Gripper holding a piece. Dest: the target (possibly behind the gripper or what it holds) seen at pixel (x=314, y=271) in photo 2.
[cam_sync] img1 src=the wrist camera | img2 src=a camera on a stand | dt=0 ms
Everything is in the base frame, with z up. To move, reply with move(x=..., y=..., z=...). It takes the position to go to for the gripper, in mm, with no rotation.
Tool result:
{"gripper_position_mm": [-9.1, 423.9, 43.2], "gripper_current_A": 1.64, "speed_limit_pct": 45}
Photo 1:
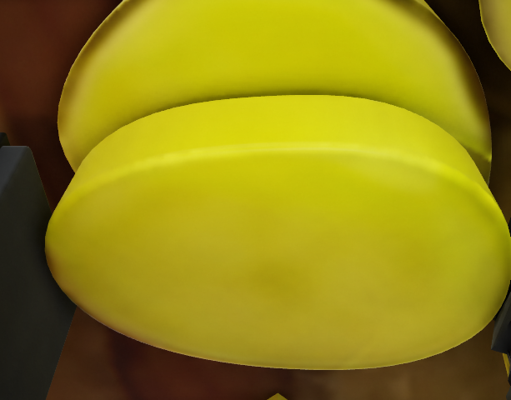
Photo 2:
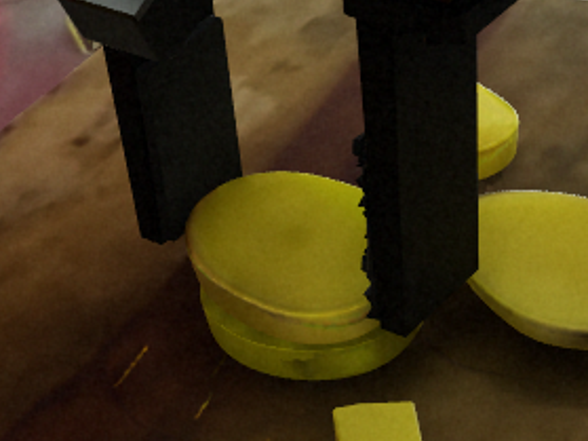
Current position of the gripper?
[-9.1, 423.9, 43.2]

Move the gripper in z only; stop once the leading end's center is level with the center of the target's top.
move(x=-9.1, y=423.9, z=40.1)
